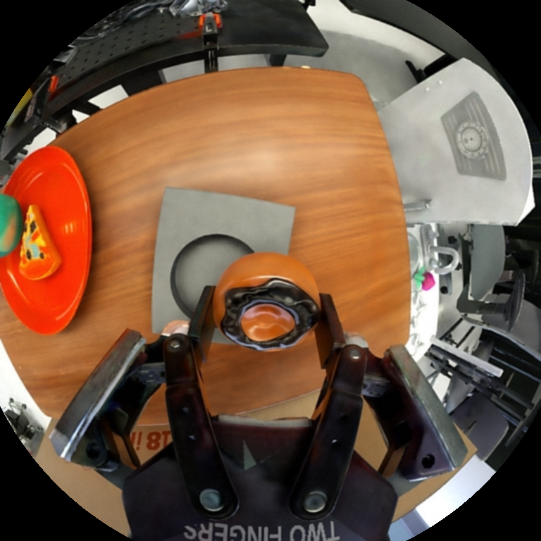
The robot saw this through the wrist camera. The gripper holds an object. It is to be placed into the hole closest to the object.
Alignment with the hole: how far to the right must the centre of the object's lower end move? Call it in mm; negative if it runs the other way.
-30.9

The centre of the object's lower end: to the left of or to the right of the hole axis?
Right

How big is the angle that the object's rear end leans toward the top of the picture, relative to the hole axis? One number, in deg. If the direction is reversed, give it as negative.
-22

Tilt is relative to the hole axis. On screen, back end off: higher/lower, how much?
Lower, 22°

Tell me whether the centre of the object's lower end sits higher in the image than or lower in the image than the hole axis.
Lower

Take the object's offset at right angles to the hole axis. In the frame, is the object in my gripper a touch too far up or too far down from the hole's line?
down

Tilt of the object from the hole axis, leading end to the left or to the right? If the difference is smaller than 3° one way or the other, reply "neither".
Right
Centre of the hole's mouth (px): [217, 283]
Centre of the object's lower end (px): [266, 293]
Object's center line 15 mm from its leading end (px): [266, 310]
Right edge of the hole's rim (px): [265, 281]
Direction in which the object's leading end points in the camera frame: [0.01, -0.53, 0.85]
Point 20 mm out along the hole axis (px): [215, 291]
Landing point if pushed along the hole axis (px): [263, 287]
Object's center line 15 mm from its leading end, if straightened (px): [271, 300]
